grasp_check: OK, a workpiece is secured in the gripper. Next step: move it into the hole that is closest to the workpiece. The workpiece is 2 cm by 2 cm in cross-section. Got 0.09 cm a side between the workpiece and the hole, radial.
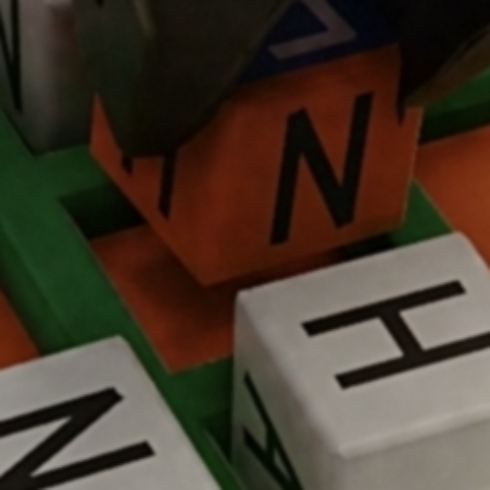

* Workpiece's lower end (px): (244, 194)
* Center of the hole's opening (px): (239, 244)
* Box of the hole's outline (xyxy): [57, 128, 424, 370]
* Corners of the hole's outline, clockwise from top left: (57, 197), (304, 128), (424, 293), (168, 370)
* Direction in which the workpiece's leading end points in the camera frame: [-0.11, 0.75, 0.65]
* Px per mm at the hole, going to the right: 11.8
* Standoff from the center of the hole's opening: 5.9 mm
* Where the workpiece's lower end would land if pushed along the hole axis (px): (243, 246)
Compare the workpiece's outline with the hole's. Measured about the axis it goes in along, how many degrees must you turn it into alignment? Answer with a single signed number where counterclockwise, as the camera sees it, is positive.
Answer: -5.6 degrees
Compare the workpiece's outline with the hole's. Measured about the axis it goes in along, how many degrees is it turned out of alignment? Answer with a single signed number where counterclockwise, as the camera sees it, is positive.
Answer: +5.6 degrees
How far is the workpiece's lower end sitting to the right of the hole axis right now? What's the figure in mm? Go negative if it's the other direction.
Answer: 0.4
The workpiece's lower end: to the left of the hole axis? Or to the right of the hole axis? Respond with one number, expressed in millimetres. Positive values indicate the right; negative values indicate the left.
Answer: 0.4
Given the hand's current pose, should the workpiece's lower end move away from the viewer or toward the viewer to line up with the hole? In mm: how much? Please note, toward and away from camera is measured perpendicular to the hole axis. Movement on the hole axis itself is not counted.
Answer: Away, 0.2 mm
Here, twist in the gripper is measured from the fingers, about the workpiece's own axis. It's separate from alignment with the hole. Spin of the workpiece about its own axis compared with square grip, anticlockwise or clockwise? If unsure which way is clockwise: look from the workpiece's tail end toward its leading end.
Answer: Anticlockwise
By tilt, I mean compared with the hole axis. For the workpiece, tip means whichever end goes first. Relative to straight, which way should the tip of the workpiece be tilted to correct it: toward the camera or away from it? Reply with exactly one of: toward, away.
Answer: away
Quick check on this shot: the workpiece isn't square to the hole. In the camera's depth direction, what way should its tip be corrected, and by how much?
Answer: Away from the camera, 2.4°
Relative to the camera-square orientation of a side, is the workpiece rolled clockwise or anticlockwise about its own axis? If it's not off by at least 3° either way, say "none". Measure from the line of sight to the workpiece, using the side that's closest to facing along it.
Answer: Anticlockwise
